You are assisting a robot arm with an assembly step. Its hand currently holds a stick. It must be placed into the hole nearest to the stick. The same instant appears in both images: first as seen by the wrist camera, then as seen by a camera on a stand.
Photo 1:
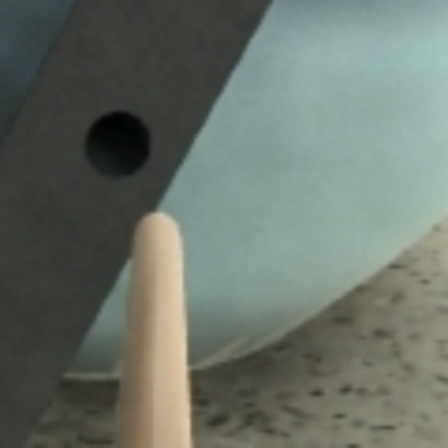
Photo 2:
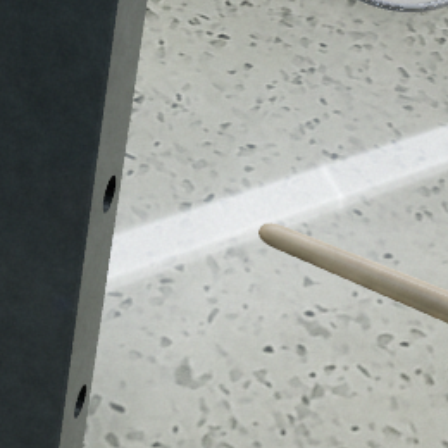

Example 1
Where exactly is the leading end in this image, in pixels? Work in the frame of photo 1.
(157, 227)
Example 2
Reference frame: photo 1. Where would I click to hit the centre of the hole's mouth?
(118, 144)
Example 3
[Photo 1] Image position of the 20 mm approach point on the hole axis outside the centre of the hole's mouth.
(149, 227)
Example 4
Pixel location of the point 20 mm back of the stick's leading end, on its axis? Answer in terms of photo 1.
(154, 333)
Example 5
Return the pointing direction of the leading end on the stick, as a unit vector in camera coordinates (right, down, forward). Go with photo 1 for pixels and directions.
[0.01, -0.33, 0.94]
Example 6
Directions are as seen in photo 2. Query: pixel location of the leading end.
(260, 229)
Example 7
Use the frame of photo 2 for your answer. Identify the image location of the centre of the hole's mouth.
(109, 194)
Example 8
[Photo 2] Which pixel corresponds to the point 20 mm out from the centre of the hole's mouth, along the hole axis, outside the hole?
(236, 229)
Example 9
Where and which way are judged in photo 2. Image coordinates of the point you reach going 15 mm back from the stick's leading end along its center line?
(349, 266)
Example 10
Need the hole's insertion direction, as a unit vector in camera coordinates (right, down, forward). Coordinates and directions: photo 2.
[-0.96, -0.26, -0.09]
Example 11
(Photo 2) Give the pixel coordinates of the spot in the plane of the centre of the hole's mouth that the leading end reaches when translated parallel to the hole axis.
(109, 187)
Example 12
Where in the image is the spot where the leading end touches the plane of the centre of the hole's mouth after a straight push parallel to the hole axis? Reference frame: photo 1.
(118, 128)
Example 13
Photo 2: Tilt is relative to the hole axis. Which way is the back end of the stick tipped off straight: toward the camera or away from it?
The back end is tipped toward the camera.
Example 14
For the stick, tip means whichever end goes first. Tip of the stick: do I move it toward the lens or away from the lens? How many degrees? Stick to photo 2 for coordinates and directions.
Toward the lens, 5.3°
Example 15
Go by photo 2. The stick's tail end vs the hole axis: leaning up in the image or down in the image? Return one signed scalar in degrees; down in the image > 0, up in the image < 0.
7.0
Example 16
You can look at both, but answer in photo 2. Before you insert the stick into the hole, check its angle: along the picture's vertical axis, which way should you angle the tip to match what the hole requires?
Down
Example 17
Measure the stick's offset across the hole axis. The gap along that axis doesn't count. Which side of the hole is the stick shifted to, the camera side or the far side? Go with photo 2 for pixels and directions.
The camera side, 1.2 mm.
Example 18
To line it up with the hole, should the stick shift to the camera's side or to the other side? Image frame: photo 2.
the other side
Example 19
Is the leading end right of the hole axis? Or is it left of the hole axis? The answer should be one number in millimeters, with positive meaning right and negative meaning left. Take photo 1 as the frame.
0.6
